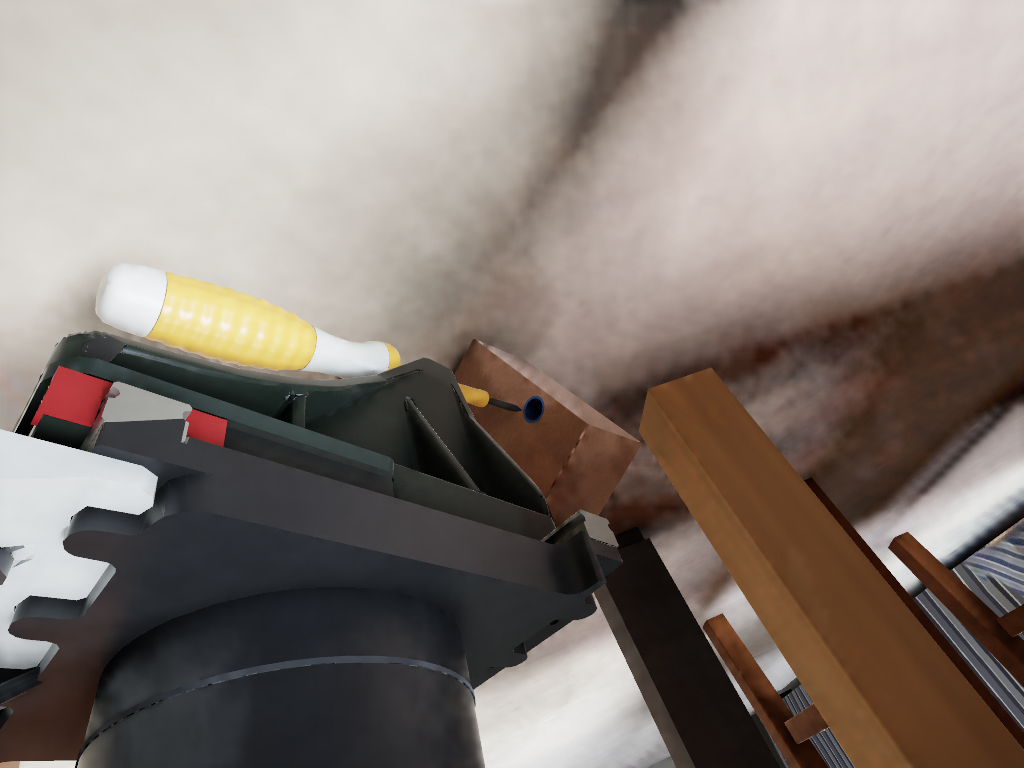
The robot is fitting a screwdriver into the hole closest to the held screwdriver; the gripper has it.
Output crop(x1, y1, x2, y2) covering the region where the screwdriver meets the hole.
crop(470, 330, 580, 440)
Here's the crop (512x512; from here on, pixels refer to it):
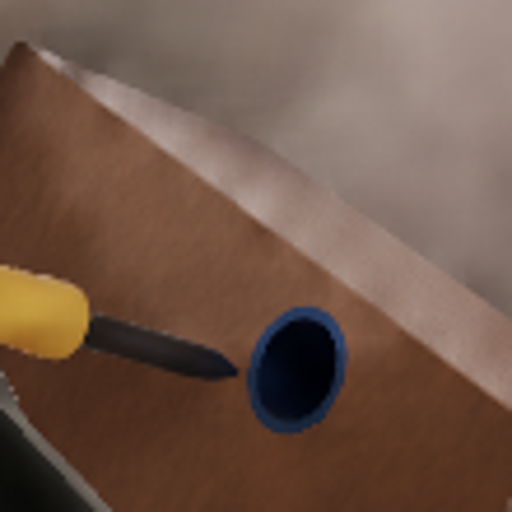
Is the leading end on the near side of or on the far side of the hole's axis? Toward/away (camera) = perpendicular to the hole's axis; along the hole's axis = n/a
far side
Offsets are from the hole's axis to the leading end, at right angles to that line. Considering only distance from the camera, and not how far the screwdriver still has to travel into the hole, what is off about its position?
It is too far from the camera
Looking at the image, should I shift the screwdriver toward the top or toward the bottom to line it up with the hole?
Shift it toward the top of the image.
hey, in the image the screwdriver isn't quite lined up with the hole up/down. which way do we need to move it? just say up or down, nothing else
up
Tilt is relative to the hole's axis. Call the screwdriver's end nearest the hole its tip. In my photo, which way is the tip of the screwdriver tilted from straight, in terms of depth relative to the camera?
Away from the camera
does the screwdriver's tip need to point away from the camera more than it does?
no
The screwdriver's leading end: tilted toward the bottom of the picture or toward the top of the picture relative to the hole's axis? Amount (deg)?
up, 2 deg
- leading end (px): (236, 372)
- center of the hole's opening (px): (296, 369)
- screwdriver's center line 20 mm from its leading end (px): (70, 324)
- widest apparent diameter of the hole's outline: 107 px
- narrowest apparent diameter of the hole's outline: 77 px
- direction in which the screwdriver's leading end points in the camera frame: [0.66, 0.22, 0.72]
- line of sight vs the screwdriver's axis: 43 deg
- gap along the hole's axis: 5 mm
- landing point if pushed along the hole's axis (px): (273, 385)
